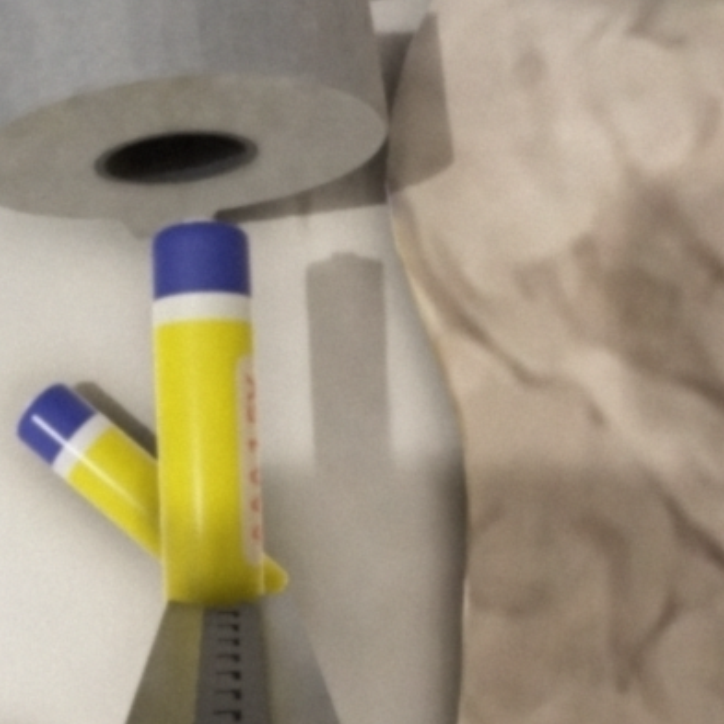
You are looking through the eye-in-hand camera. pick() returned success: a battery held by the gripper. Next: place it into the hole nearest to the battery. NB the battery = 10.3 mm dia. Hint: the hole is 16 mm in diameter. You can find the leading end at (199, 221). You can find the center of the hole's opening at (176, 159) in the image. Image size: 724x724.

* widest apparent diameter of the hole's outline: 145 px
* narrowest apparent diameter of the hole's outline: 46 px
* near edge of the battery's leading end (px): (198, 208)
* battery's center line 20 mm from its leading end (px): (206, 408)
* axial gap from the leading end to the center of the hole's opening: 9 mm
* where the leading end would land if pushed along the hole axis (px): (191, 141)
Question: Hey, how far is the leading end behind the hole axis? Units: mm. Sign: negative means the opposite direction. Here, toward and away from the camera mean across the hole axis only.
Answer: -5
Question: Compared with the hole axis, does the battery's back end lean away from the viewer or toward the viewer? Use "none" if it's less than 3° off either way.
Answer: none
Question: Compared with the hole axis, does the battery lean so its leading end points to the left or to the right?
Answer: right
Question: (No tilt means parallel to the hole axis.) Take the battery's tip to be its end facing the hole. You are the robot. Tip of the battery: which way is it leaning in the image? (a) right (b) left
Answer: a
